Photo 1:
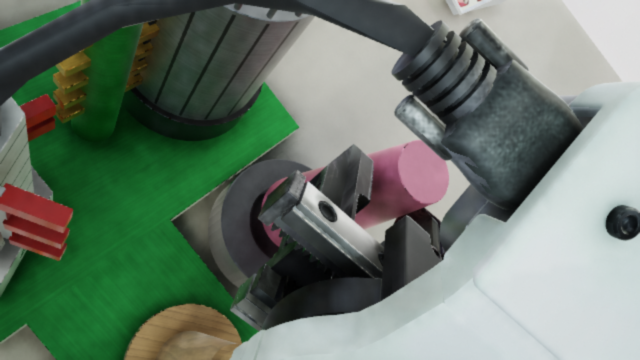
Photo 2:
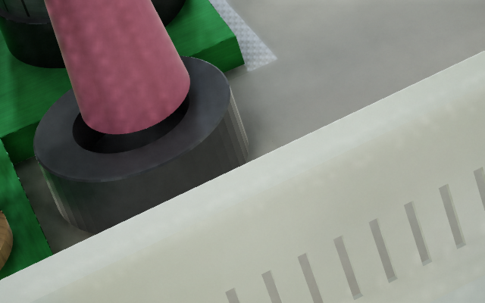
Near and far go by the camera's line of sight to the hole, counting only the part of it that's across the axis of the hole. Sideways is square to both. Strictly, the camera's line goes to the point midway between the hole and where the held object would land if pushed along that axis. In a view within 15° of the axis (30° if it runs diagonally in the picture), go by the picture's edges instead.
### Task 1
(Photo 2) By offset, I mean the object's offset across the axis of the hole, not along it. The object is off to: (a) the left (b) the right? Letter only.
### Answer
b
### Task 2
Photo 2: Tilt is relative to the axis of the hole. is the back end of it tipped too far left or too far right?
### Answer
left
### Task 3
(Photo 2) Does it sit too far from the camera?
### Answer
Yes.
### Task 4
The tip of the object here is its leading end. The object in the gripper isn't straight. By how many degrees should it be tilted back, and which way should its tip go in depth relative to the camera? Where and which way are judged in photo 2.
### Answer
4.9°, tip toward the camera
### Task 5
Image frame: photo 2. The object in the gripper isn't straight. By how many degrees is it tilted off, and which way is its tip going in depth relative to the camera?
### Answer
4.9°, tip away from the camera
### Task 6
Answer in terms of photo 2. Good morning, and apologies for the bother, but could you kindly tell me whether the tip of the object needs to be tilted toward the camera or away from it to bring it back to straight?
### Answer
Toward
